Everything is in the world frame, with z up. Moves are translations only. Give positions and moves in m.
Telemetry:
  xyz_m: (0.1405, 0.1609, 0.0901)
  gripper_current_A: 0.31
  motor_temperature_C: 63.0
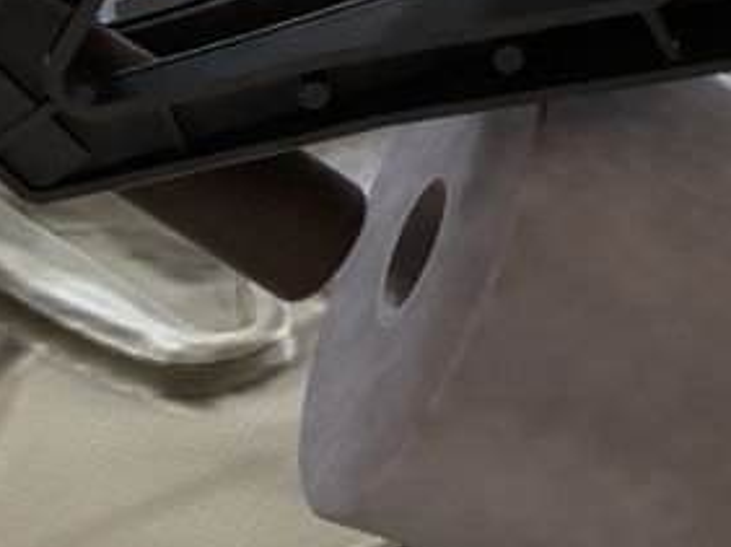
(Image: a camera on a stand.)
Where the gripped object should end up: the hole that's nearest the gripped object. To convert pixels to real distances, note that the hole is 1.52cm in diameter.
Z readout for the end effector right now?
0.0901 m
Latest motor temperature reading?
63.0 C
